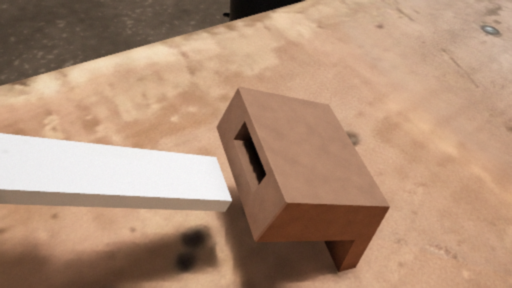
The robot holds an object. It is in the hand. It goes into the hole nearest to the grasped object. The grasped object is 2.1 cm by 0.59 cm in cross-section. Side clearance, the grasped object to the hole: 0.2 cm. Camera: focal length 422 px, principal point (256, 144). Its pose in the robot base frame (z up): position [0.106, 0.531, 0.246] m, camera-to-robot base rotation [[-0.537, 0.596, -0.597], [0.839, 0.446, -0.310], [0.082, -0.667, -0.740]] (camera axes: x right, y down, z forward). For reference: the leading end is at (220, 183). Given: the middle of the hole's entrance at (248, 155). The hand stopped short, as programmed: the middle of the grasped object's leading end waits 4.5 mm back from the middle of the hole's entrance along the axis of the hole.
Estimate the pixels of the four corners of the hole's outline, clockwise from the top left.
(244, 120), (266, 174), (252, 193), (233, 139)
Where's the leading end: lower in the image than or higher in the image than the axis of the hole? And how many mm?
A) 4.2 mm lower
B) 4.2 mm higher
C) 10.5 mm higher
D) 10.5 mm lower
D
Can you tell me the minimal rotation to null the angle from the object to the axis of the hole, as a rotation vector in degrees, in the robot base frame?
[1, 1, 0]
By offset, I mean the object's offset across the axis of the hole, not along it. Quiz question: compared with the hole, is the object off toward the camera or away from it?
Away from it
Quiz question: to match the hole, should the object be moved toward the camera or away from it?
Toward it
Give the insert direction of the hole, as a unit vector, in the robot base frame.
[-0.70, 0.59, -0.39]
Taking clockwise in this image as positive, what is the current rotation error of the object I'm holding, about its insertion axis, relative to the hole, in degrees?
-3°
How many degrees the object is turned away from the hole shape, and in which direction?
3° counterclockwise
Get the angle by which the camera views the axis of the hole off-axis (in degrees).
59°
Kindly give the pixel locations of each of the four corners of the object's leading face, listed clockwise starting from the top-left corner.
(216, 157), (232, 200), (225, 211), (210, 168)
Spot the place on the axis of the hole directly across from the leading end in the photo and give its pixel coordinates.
(237, 154)
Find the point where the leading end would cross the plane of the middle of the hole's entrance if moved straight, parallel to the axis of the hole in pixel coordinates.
(231, 184)
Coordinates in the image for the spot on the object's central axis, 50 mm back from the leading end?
(72, 172)
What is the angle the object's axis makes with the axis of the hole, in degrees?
1°
